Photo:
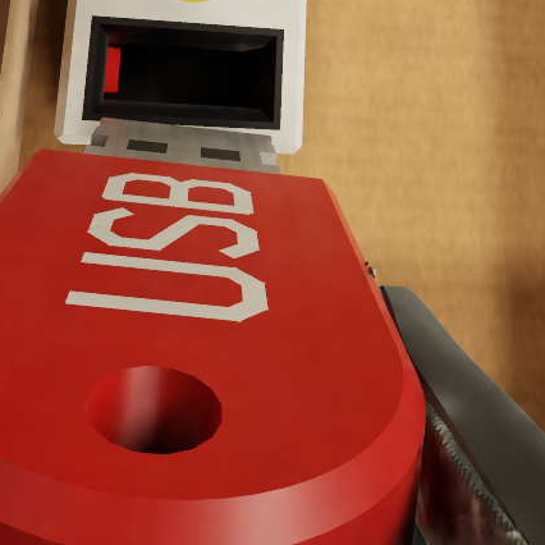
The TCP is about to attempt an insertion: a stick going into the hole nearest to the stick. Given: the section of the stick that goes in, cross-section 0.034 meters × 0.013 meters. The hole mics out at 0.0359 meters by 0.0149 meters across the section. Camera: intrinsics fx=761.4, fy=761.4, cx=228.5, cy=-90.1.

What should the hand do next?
Tilt the stick's tail end 8.3° to the right and 12.0° toward the top of the picture, pivoting on its leading end. Turn it 2.0° anticlockwise, as seen from its tail end. Shift the stick 1.6 mm to the right and 16.5 mm toward the top of the picture. Then guide it straight in.

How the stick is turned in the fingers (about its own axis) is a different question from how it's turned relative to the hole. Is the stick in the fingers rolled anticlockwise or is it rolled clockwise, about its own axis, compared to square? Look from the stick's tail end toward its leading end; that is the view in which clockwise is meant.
clockwise

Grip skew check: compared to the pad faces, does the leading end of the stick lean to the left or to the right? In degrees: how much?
left, 0.2°
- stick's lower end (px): (183, 156)
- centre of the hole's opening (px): (186, 73)
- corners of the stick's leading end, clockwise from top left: (103, 116), (269, 133), (262, 196), (96, 178)
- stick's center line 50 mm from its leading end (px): (170, 268)
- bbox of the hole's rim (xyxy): [91, 25, 275, 120]
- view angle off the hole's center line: 7.0°
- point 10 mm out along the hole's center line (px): (192, 72)
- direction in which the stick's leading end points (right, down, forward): [-0.03, 0.02, 1.00]

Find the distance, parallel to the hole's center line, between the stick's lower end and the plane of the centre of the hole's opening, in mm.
Hard to tell when looking along the axis: about 3 to 21 mm. A side view would settle it.
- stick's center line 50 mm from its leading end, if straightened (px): (225, 187)
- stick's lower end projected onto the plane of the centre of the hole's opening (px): (178, 152)
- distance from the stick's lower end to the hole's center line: 16.6 mm
